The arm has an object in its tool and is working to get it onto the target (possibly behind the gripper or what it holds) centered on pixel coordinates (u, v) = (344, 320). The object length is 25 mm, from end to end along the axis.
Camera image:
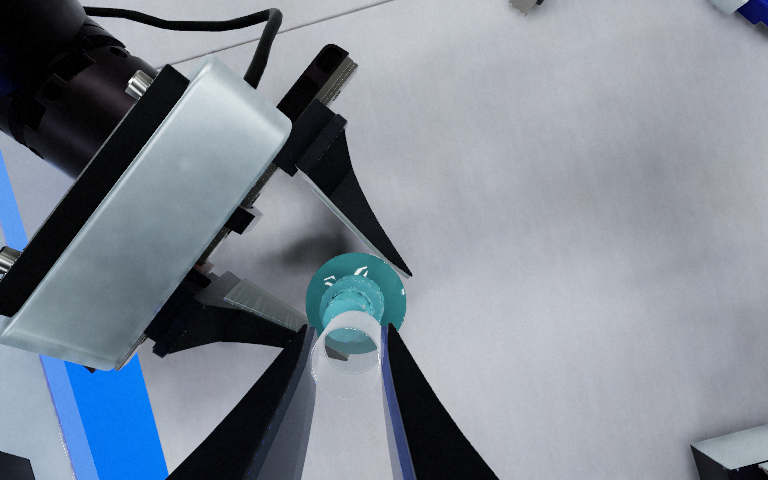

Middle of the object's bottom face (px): (353, 342)
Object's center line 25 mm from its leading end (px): (345, 363)
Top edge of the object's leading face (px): (354, 310)
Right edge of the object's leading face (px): (385, 342)
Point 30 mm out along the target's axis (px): (330, 341)
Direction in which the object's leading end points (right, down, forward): [0.01, 0.05, 1.00]
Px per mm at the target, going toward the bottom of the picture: 3.0
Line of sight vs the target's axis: 12.1°
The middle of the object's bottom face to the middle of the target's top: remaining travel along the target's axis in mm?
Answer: Hard to tell from nearly end-on: roughly 0 to 10 mm. A look from the side would help.
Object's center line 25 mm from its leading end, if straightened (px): (344, 364)
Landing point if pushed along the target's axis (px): (354, 340)
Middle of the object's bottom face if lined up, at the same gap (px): (343, 321)
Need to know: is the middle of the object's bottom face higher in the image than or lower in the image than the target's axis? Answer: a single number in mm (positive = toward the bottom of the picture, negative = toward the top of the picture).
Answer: 6.6
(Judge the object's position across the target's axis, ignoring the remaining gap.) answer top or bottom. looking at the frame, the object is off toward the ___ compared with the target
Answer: bottom
